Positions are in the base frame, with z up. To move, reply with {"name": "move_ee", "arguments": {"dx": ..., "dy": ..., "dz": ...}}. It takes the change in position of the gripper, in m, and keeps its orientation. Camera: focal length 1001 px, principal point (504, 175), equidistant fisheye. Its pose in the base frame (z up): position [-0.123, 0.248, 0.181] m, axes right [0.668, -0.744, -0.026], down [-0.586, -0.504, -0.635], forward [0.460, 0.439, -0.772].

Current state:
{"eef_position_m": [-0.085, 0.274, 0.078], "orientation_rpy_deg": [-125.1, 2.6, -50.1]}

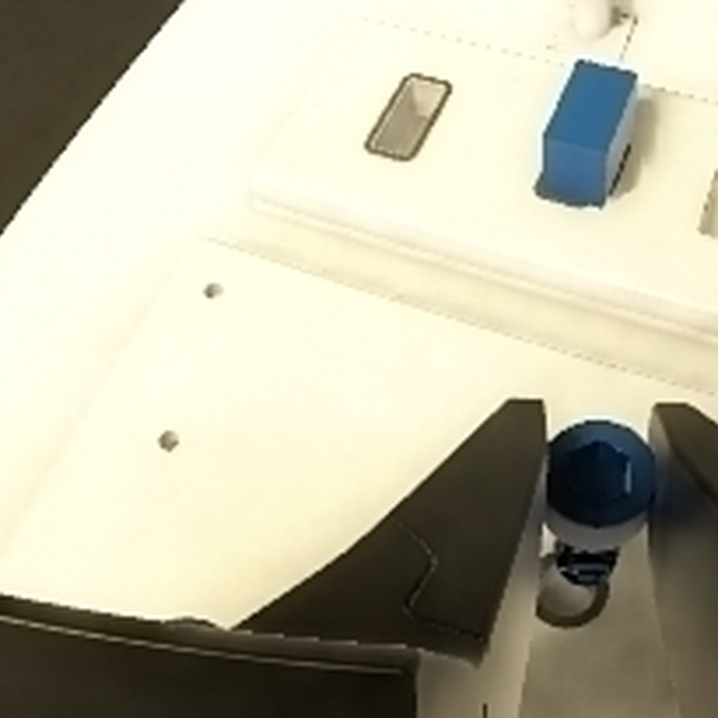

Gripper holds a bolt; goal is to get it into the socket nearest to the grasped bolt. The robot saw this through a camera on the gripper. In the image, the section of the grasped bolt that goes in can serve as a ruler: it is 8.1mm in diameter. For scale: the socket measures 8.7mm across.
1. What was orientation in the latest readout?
[-125.1, 2.6, -50.1]

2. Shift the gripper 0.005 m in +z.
{"name": "move_ee", "arguments": {"dx": 0.000, "dy": 0.000, "dz": 0.005}}

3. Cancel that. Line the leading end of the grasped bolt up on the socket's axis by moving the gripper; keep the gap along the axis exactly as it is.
{"name": "move_ee", "arguments": {"dx": 0.000, "dy": 0.003, "dz": 0.000}}
